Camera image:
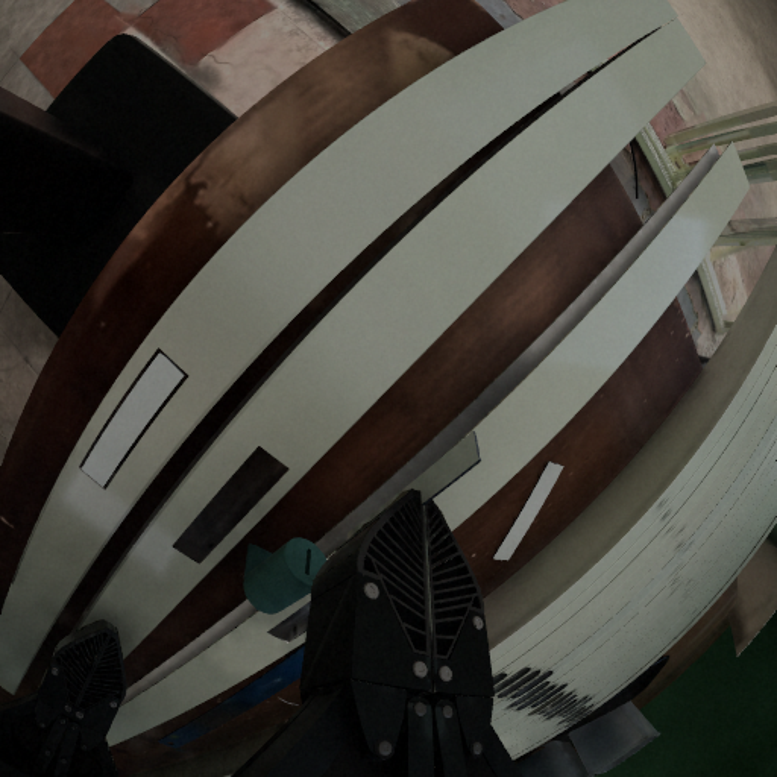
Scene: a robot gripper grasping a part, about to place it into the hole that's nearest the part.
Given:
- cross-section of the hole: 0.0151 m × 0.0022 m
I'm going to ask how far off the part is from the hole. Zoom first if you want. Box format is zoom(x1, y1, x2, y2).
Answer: zoom(230, 480, 390, 640)
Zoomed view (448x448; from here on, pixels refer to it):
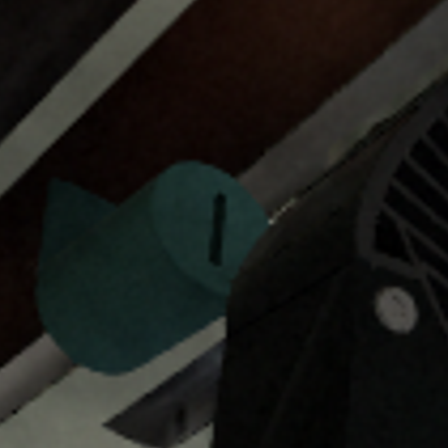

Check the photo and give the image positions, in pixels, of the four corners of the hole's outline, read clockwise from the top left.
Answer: [216, 190], [226, 196], [219, 266], [208, 261]

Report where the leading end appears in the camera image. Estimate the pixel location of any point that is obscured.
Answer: [326, 186]

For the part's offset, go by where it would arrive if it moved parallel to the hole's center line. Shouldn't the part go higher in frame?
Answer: Yes

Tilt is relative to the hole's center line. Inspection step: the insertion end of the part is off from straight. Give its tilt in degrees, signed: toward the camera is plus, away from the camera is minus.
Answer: -12°

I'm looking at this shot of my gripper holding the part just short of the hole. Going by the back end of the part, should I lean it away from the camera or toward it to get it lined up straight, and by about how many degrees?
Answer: Away from the camera, 12°

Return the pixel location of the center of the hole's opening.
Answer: [217, 227]

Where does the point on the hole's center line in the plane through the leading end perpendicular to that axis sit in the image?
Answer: [303, 165]

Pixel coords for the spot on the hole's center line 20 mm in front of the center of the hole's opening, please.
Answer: [297, 170]

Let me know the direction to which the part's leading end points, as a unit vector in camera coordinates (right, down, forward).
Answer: [-0.61, 0.65, 0.45]

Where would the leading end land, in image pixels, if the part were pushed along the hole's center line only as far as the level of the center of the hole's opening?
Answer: [239, 246]

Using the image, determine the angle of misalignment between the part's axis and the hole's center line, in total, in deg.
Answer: 12°
